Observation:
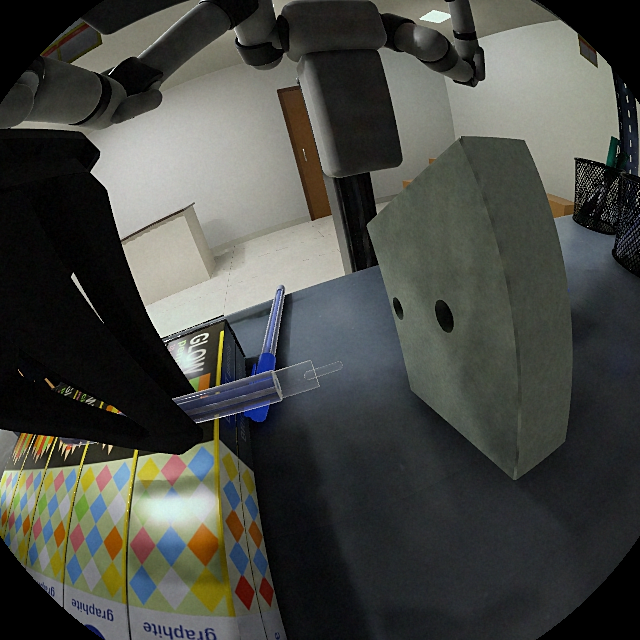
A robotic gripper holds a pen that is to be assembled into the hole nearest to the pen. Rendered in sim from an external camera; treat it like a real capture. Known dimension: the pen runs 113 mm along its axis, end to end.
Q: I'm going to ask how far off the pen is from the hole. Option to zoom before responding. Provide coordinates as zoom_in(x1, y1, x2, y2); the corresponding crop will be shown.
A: zoom_in(260, 190, 540, 470)
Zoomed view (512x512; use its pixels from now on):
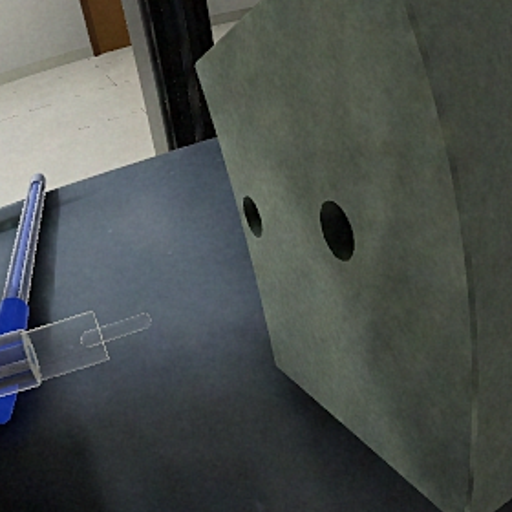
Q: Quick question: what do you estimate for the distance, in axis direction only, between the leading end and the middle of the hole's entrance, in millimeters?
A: 33.5 mm
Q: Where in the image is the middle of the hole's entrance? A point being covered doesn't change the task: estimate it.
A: (336, 231)
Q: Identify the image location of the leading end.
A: (150, 318)
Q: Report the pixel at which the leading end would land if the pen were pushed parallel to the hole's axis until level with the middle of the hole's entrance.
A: (345, 248)
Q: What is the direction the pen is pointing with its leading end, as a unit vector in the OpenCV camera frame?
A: [0.95, -0.31, 0.06]
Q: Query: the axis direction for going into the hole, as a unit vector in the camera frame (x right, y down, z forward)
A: [0.95, -0.30, 0.05]
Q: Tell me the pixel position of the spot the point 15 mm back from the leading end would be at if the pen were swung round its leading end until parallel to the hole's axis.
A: (53, 349)
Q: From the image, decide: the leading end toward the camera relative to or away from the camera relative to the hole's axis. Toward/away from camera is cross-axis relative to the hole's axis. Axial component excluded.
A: Toward
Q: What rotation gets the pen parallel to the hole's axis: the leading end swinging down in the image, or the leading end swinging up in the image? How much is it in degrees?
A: 0°
